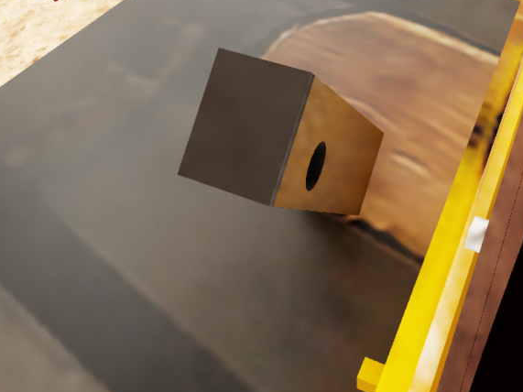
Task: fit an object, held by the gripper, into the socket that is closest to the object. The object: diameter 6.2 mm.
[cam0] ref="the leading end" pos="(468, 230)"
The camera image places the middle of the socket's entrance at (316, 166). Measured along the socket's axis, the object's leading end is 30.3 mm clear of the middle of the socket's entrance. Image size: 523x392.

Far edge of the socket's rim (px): (322, 168)
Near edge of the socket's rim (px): (309, 163)
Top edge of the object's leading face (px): (473, 214)
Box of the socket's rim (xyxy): [305, 141, 325, 191]
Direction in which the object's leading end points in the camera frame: [-0.91, -0.31, 0.28]
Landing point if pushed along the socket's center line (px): (316, 181)
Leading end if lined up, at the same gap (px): (472, 215)

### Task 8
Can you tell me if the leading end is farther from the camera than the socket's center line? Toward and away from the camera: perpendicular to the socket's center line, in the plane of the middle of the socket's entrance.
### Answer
Yes

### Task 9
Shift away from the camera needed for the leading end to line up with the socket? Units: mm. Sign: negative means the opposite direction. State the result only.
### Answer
-4.0

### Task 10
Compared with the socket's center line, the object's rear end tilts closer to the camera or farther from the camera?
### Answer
Farther

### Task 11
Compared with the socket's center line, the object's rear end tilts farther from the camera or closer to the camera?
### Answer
Farther
